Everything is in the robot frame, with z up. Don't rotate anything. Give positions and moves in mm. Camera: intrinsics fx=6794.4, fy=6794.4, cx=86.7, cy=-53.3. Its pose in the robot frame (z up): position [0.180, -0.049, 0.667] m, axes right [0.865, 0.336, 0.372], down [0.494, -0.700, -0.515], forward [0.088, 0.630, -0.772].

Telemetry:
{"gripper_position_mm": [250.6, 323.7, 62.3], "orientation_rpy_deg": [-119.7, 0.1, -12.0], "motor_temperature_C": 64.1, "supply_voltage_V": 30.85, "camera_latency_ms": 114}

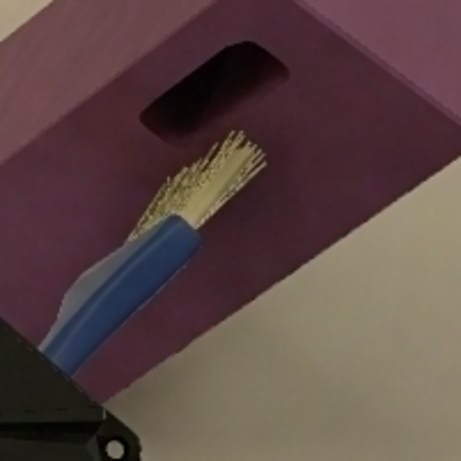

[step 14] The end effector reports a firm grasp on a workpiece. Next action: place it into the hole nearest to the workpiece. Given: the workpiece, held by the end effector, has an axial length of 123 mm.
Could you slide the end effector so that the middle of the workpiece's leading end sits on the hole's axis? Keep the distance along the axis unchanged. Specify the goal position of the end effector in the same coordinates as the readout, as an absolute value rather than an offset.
[245.3, 323.7, 72.3]
